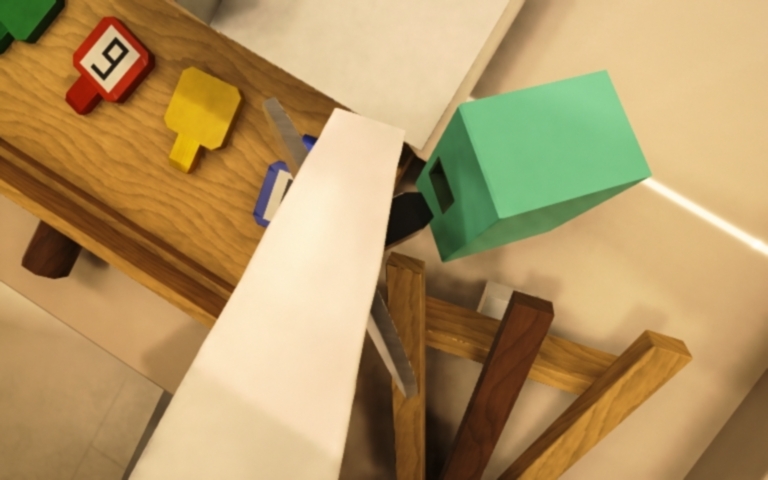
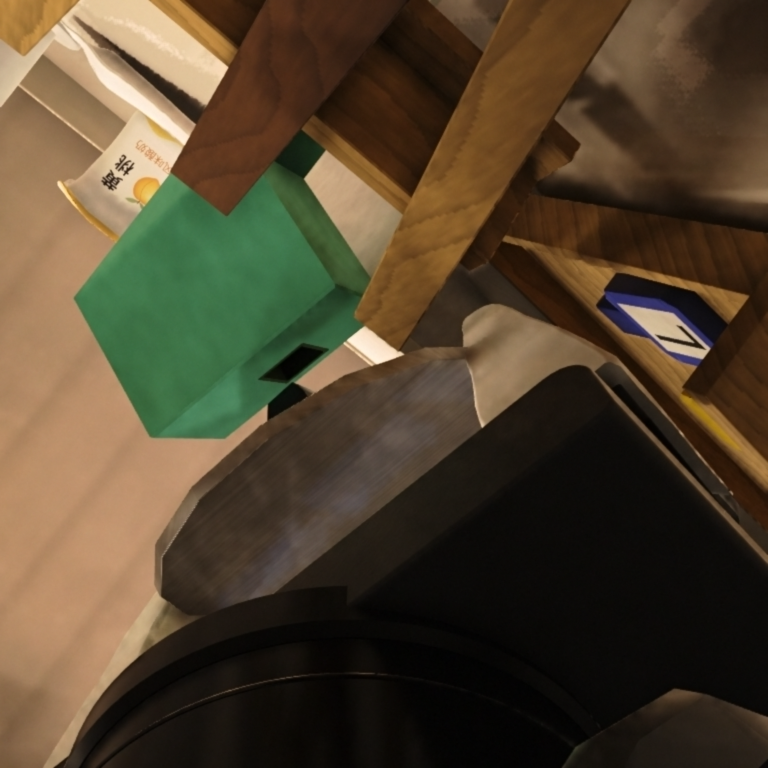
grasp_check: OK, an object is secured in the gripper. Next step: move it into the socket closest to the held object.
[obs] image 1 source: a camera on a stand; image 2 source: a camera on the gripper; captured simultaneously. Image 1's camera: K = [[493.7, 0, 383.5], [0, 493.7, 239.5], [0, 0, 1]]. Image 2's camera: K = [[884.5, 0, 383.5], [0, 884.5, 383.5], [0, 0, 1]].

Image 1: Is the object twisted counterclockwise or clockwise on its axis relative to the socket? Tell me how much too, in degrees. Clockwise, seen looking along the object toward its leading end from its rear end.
2° clockwise

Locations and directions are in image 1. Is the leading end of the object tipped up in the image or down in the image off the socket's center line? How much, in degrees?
11° up

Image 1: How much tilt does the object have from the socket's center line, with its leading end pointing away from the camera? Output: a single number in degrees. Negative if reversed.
-2

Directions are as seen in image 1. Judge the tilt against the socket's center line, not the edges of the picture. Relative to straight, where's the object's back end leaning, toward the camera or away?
It's leaning away from the camera.

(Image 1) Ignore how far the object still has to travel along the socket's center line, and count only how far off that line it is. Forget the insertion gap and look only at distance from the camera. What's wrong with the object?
Too close to the camera.

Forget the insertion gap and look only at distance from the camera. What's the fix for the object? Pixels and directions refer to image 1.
Move it away from the camera.

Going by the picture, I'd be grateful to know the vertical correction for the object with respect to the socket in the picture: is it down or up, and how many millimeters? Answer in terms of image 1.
Up, 4.2 mm

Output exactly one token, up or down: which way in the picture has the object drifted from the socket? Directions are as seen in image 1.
down
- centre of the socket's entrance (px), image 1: (440, 186)
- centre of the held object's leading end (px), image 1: (425, 207)
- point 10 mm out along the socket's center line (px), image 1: (405, 195)
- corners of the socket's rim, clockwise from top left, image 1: (439, 160), (452, 198), (442, 210), (430, 175)
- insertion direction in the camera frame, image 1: [0.95, -0.27, 0.19]
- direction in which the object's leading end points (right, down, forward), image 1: [0.89, -0.44, 0.14]
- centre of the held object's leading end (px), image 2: (288, 396)
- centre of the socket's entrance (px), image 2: (294, 364)
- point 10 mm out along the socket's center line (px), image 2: (318, 403)
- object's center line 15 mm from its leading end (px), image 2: (324, 453)
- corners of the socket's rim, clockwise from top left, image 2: (263, 377), (301, 346), (324, 351), (288, 380)
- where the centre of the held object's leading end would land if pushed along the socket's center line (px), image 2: (272, 370)
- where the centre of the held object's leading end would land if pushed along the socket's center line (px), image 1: (449, 200)

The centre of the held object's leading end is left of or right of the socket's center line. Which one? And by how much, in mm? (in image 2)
4.5 mm left

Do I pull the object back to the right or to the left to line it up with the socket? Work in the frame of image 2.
right
